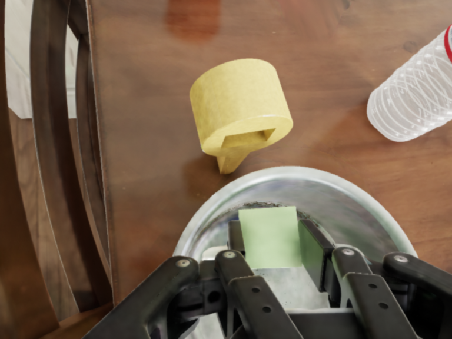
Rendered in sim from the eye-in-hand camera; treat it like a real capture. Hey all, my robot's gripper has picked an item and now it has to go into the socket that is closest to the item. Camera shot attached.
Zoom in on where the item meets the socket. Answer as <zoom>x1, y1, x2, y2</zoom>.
<zoom>150, 110, 350, 310</zoom>
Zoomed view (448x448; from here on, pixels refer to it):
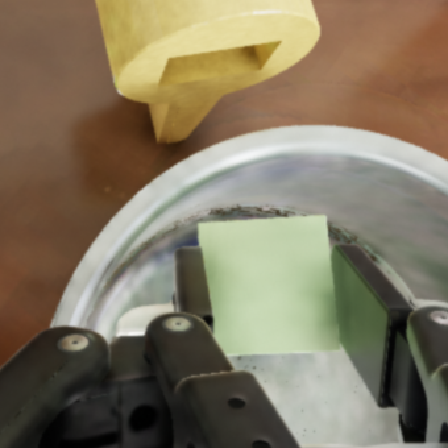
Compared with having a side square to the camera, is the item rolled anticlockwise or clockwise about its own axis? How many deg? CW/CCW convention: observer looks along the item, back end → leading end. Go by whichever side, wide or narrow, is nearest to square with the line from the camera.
1° anticlockwise
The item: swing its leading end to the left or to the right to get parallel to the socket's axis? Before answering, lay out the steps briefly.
Leading end at [261, 223]
30 mm back along its center line: [271, 344]
If it were straight, that would be at [294, 341]
The difference has a component of 22.8 px to the left
At about 4.04 px/mm, that's 22.8 / 4.04 = 5.6 mm
Its back end leans asin(5.6 / 30) = 11° that way, so its leading end points to the right
Answer: left
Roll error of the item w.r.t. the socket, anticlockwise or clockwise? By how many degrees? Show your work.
Across its leading end, its midline runs from [201, 227] to [323, 219]
Matched to the socket, that would run from [202, 224] to [318, 222]
So it's rolled about 19° anticlockwise
Answer: 19° anticlockwise
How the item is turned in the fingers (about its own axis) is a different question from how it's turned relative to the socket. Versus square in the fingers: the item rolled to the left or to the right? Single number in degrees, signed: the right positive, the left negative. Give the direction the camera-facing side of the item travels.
-12
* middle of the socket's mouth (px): [217, 64]
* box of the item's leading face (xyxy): [197, 214, 326, 231]
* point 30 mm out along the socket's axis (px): [245, 164]
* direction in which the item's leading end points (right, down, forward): [-0.04, -0.96, 0.27]
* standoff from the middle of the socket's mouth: 46.6 mm
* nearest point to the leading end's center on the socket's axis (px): [262, 224]
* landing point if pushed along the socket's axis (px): [216, 61]
